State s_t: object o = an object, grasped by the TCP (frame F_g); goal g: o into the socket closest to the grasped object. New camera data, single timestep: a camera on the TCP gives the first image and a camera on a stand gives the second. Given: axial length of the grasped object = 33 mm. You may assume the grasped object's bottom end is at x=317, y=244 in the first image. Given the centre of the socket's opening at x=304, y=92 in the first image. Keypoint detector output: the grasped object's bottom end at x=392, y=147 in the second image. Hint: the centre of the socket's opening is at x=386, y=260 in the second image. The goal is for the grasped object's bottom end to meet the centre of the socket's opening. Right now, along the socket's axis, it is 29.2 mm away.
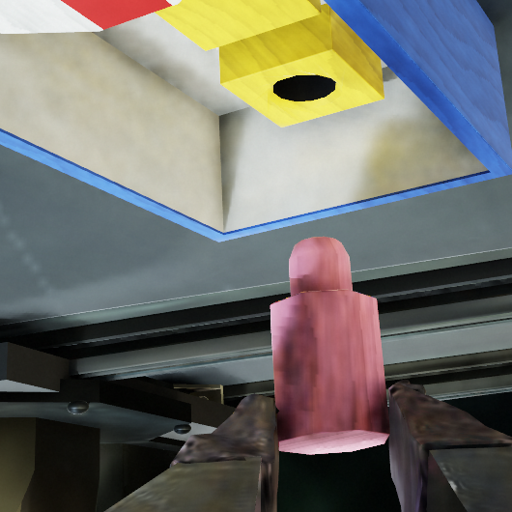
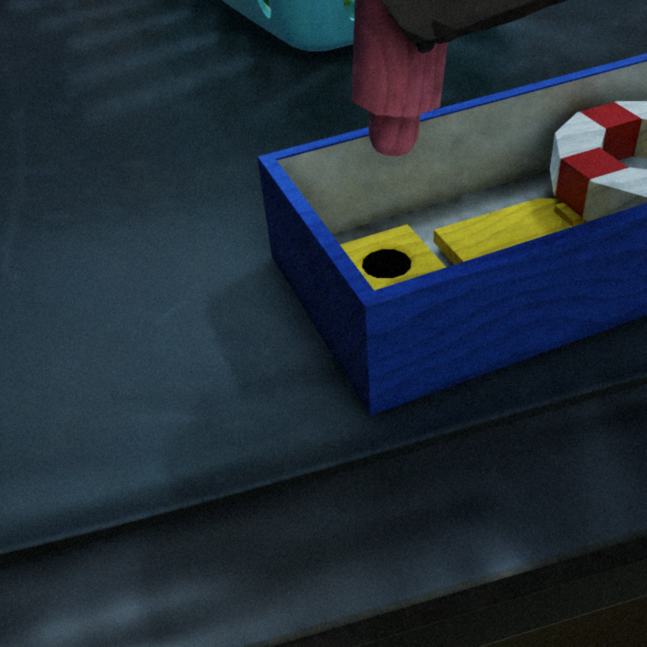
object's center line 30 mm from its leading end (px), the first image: x=331, y=423
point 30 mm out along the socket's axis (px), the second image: x=384, y=143
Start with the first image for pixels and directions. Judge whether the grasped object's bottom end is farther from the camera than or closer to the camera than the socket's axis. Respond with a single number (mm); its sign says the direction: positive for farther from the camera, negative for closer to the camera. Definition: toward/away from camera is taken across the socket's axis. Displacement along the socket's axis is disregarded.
-1.7
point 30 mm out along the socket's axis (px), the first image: x=316, y=252
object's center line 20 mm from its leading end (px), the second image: x=399, y=51
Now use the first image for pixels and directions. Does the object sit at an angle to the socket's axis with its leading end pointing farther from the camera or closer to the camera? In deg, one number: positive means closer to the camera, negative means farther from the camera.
-4.6
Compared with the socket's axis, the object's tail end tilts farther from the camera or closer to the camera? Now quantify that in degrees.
closer, 4.6°
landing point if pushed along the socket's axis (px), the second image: x=393, y=260
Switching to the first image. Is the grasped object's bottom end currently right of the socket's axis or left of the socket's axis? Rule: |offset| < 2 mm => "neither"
neither
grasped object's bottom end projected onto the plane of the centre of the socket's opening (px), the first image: x=306, y=87
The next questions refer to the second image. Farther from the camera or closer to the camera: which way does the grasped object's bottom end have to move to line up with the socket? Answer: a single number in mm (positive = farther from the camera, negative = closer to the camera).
+0.3
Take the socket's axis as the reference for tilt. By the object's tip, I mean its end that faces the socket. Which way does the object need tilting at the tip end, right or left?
Right
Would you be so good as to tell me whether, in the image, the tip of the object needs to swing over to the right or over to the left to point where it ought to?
It needs to swing 4.6° over to the right.
